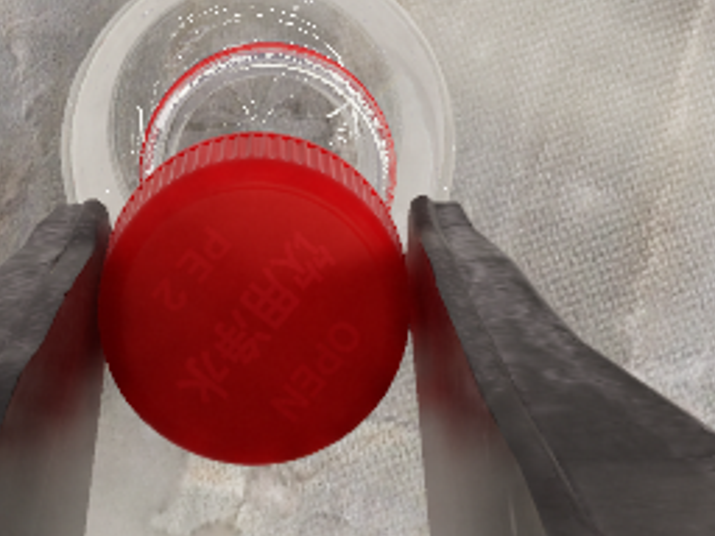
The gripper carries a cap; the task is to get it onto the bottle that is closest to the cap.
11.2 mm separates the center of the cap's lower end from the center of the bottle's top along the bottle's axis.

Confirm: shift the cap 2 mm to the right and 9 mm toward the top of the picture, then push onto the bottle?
Not yet. Swing the cap's rear end 9° toward the top of the picture, pivoting on its leading end. Then make that move, and guide it straight on.

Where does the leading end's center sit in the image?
(255, 280)

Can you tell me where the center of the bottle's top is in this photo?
(269, 178)

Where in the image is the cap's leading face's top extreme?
(255, 130)

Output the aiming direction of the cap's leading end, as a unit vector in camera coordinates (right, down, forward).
[-0.03, -0.06, 1.00]

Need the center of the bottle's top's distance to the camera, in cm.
15.9 cm

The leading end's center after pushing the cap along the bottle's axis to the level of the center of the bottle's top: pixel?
(253, 265)

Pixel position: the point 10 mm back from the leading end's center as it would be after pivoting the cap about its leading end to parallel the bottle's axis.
(256, 296)
